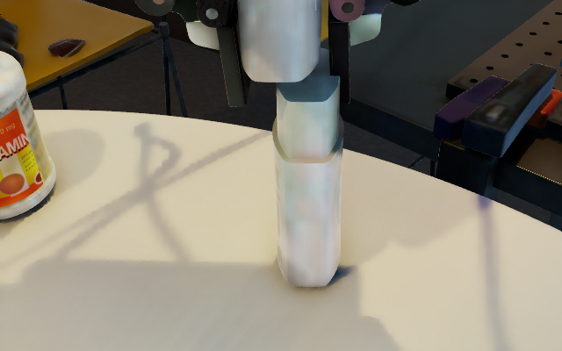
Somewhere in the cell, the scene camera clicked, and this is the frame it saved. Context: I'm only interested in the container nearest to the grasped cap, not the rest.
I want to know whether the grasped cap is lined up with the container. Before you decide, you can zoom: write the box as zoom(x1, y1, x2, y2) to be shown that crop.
zoom(190, 0, 370, 180)
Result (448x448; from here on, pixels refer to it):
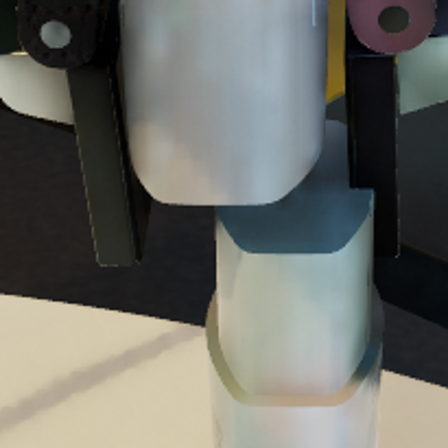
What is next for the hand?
Swing the grasped cap's top 6° toward the viewer, pivoting on its leading end. Shift the grasped cap 9.9 mm to the right and 0.6 mm toward the viewer. Then guide it straight on.
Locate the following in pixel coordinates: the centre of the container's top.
(293, 181)
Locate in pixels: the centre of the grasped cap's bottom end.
(227, 138)
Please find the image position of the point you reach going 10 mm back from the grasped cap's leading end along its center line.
(225, 75)
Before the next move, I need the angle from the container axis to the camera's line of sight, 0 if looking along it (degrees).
59
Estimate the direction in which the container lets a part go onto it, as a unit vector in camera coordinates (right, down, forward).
[0.03, 0.77, 0.64]
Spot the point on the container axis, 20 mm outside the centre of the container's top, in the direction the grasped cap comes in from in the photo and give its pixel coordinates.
(292, 62)
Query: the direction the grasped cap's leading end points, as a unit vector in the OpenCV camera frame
[0.02, 0.83, 0.56]
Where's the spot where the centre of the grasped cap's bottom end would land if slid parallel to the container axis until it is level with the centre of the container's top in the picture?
(229, 181)
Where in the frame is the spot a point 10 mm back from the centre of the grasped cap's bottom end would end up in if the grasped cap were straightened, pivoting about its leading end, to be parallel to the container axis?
(225, 77)
